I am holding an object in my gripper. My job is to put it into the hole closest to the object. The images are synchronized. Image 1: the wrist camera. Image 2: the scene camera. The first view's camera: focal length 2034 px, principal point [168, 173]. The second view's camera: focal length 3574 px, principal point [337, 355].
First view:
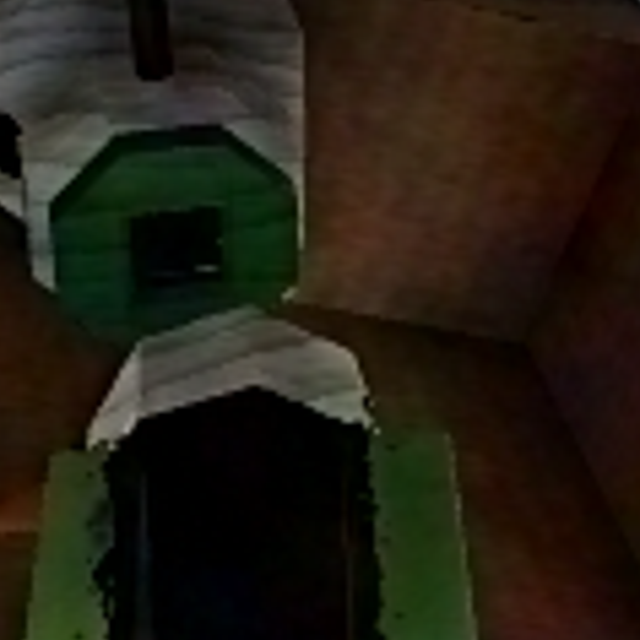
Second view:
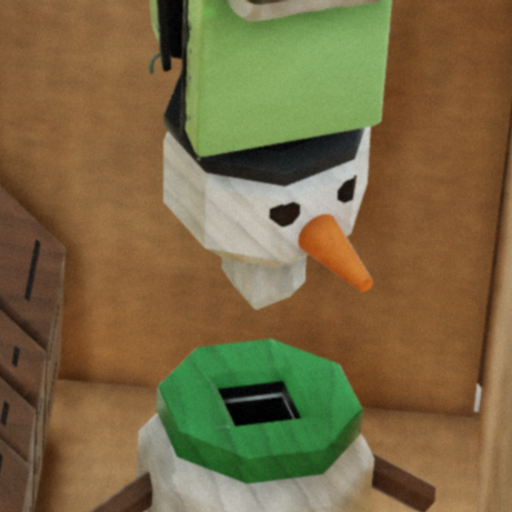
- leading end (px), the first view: [230, 335]
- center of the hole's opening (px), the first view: [178, 255]
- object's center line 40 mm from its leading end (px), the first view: [248, 600]
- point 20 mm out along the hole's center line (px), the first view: [209, 370]
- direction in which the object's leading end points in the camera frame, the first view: [-0.01, -0.44, 0.90]
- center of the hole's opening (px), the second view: [260, 396]
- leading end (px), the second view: [262, 291]
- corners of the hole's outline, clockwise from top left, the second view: [211, 378], [286, 369], [309, 414], [233, 424]
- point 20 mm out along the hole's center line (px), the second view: [270, 269]
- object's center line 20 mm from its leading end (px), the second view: [266, 174]
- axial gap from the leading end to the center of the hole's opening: 15 mm
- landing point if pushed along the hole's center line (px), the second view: [255, 383]
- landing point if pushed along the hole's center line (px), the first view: [206, 253]
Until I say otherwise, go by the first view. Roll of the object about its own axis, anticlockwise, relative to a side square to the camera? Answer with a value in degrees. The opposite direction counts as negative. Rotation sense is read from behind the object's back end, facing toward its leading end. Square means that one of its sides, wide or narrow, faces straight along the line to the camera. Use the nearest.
15
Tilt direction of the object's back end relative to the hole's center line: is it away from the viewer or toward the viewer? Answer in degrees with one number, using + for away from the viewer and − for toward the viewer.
-6
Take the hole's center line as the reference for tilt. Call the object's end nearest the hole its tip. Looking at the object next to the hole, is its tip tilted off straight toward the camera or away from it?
Its tip is tilted off away from the camera.
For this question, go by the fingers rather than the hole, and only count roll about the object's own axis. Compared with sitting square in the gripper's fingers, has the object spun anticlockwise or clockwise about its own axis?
anticlockwise
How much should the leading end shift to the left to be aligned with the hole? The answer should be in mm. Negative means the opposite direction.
3
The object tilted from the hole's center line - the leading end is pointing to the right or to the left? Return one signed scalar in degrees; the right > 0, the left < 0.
6
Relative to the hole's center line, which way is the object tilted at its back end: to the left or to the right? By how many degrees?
left, 6°
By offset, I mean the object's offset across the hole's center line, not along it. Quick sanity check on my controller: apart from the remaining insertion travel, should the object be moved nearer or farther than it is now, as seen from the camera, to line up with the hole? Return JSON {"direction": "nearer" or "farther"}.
{"direction": "nearer"}
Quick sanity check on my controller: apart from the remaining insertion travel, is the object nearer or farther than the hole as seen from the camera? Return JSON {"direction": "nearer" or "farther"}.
{"direction": "farther"}
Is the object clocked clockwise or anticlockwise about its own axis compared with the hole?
anticlockwise
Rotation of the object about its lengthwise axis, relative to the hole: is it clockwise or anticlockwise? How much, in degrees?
anticlockwise, 16°
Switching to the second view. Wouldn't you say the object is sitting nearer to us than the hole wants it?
No
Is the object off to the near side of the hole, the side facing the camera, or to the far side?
far
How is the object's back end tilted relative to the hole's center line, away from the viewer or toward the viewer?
toward
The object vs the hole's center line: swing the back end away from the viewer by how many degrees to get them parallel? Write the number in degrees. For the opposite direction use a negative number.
9
